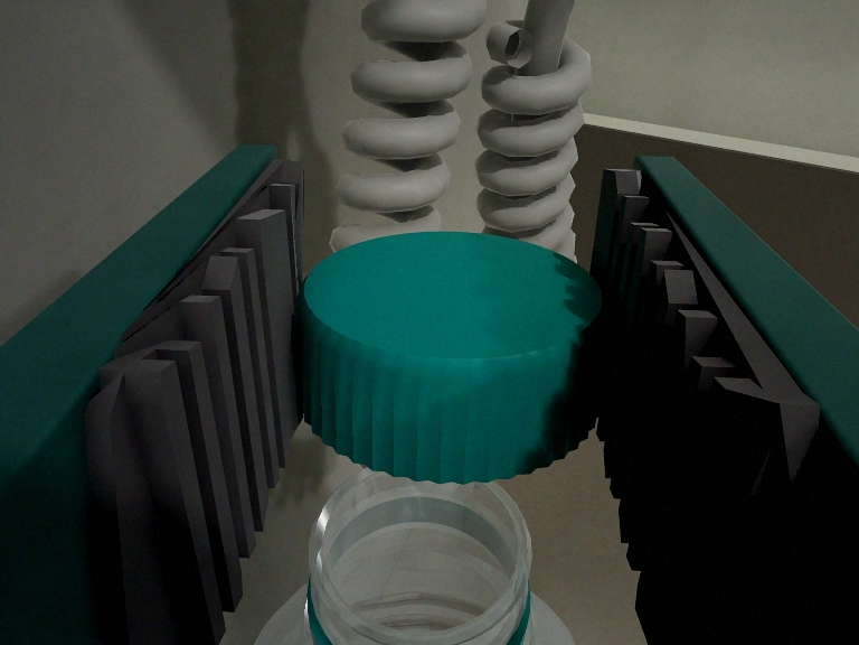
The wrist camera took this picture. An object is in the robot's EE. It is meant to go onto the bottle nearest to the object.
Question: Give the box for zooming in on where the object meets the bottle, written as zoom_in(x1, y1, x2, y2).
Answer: zoom_in(230, 135, 740, 645)
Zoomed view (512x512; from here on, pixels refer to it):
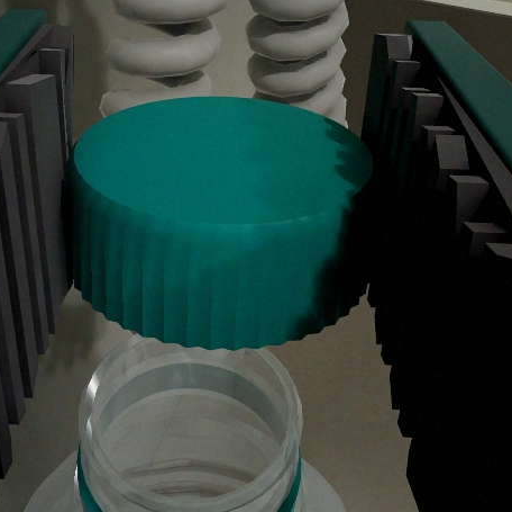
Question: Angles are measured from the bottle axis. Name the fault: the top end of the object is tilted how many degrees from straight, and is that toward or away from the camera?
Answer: 11 degrees away from the camera
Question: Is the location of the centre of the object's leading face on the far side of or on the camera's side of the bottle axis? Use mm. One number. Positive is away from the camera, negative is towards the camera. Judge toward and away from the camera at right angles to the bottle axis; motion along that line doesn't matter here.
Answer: 2.6
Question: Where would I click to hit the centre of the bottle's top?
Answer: [191, 403]
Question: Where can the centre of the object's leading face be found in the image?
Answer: [218, 251]
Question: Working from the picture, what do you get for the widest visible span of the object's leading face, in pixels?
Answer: 304
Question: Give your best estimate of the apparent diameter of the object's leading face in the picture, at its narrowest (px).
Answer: 168
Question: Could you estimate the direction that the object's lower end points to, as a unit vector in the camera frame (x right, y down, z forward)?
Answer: [-0.02, 0.88, 0.47]
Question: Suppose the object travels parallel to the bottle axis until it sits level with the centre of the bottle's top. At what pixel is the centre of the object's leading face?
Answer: [210, 386]
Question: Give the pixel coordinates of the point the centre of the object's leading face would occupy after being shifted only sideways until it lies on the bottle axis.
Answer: [195, 267]
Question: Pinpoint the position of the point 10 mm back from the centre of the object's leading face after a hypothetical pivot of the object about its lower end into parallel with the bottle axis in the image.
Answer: [223, 177]
